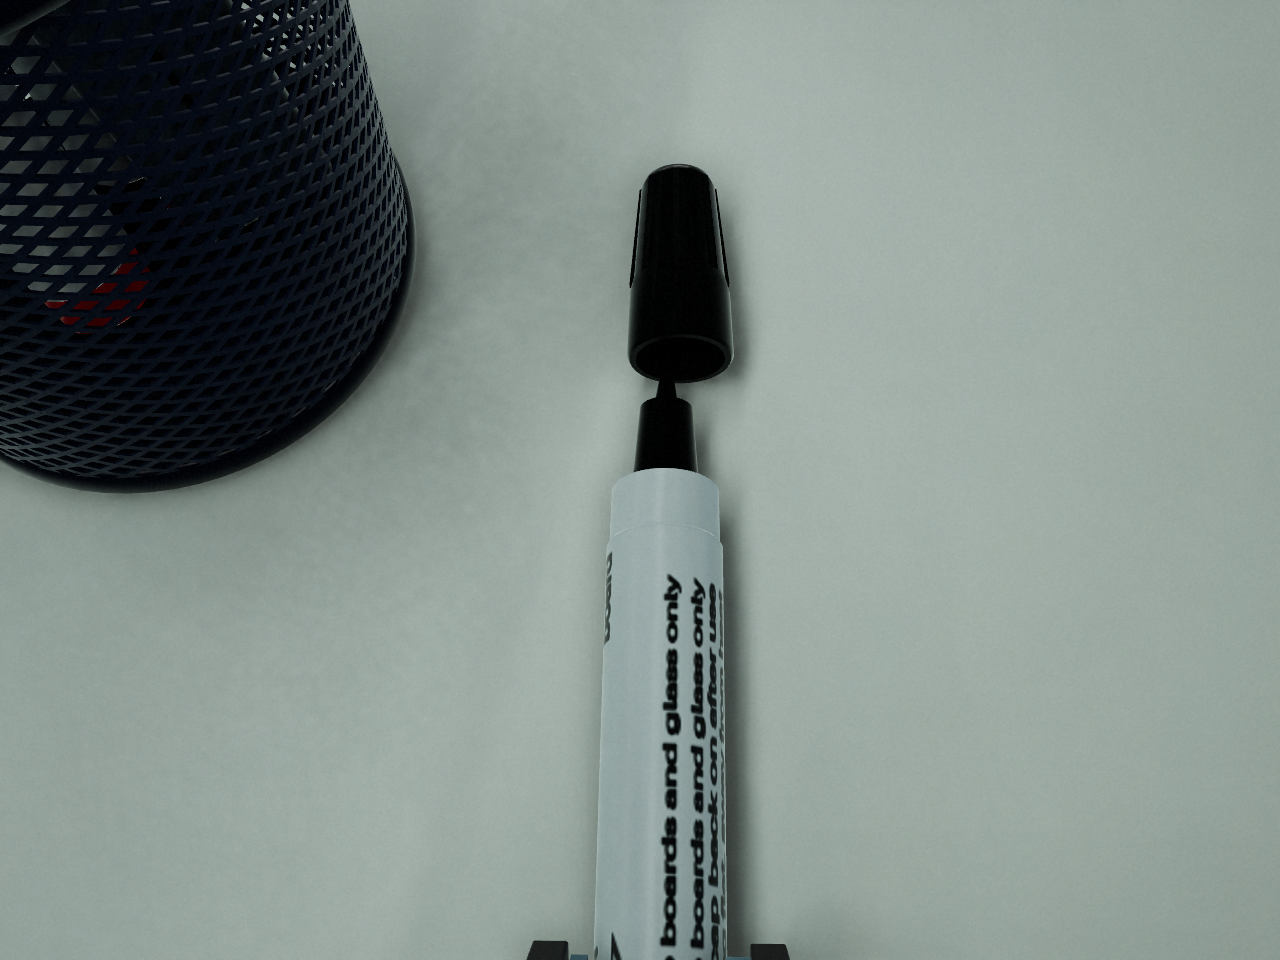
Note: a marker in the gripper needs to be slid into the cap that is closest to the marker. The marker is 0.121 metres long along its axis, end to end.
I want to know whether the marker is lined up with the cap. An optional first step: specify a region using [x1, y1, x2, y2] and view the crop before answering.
[540, 280, 790, 530]
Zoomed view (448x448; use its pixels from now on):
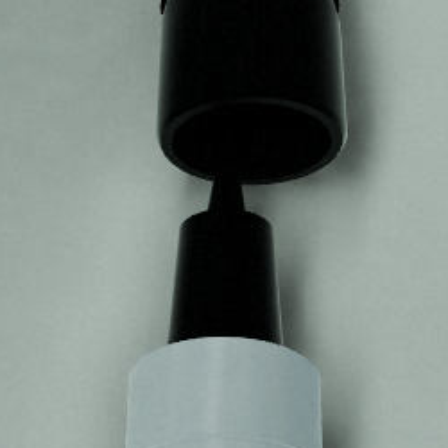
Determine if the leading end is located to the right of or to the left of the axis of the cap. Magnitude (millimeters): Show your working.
Leading end at [226, 171], cap at [251, 142]
Gap along the axis ≈ 1.5 mm
Pushed straight in, it lands at [226, 156]
Its miss has a component of 25.0 px left
Scale that way ≈ 11.77 px/mm
Offset = 25.0 / 11.77 = 2.1 mm
Answer: 2.1 mm left
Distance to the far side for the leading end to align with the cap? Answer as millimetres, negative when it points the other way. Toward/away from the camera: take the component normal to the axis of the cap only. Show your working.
Leading end at [226, 171], cap at [251, 142]
Gap along the axis ≈ 1.5 mm
Pushed straight in, it lands at [226, 156]
Its miss has a component of 13.3 px to the far side
Scale that way ≈ 5.67 px/mm
Offset = 13.3 / 5.67 = 2.3 mm
Answer: -2.3
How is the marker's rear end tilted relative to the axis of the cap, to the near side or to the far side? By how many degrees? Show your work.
Leading end at [226, 171]
20 mm back along its center line: [224, 381]
If it were straight, that would be at [229, 387]
The difference has a component of 5.9 px to the near side
At about 4.82 px/mm, that's 5.9 / 4.82 = 1.2 mm
Its rear end leans asin(1.2 / 20) = 3° that way, so its leading end points to the far side
Answer: 3 degrees to the near side
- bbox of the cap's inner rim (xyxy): [172, 103, 330, 179]
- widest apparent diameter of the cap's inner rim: 158 px
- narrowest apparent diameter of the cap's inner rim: 76 px
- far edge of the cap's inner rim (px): [251, 180]
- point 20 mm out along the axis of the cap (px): [254, 359]
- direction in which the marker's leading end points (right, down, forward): [0.02, -0.89, 0.46]
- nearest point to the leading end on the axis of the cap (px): [251, 158]
